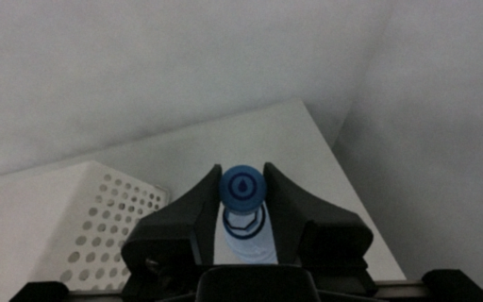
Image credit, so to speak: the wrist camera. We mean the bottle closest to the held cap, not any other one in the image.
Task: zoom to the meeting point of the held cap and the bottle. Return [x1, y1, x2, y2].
[180, 140, 290, 250]
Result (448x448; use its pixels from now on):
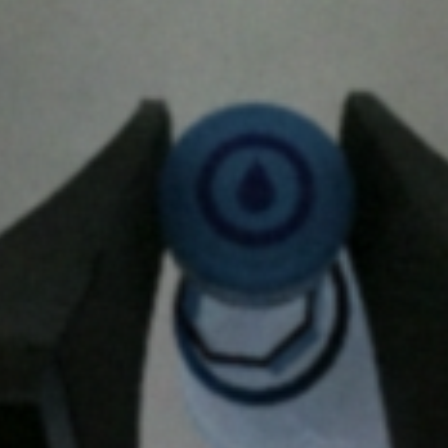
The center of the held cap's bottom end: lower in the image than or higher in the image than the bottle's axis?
higher
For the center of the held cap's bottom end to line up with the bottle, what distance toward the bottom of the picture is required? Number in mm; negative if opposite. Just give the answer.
11
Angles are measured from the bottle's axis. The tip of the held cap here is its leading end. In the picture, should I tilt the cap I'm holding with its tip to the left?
No
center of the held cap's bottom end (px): (254, 212)
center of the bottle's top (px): (244, 286)
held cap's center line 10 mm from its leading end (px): (255, 194)
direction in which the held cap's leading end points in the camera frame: [-0.01, 0.52, 0.85]
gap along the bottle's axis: 4 mm
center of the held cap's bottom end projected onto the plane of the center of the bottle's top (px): (259, 221)
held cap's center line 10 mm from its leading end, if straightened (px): (241, 191)
